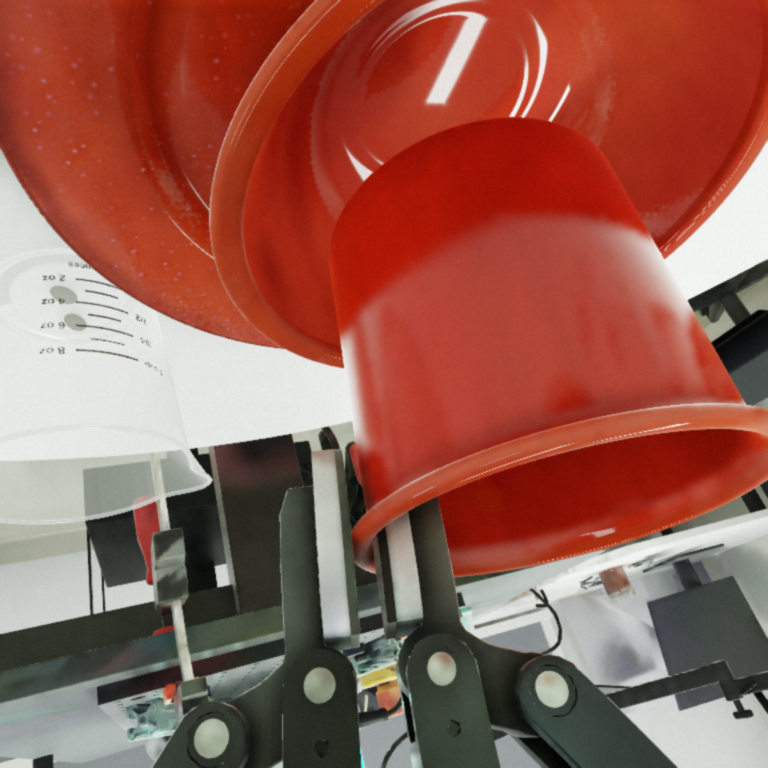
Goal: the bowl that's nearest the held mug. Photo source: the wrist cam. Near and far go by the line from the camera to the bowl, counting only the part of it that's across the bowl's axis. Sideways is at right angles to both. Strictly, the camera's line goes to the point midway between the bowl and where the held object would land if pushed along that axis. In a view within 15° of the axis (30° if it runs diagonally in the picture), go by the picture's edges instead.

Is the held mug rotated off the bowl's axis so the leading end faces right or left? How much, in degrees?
right, 5°
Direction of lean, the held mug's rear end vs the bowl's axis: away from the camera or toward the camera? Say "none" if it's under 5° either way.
none
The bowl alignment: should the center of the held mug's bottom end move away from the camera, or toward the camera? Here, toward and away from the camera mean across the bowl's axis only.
away
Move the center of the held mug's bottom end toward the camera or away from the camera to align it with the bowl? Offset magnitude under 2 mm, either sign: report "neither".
away
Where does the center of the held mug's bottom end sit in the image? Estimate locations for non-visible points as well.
(469, 240)
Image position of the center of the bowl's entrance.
(500, 219)
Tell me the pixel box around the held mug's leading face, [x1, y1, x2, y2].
[329, 112, 610, 324]
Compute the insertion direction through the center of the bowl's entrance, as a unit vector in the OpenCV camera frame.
[-0.27, -0.85, 0.46]
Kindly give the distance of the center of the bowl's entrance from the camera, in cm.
18.1 cm
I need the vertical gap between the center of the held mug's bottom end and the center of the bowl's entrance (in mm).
7 mm
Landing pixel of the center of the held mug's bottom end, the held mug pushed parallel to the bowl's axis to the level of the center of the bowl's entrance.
(460, 221)
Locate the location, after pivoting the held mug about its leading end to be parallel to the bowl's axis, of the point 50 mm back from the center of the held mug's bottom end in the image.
(539, 391)
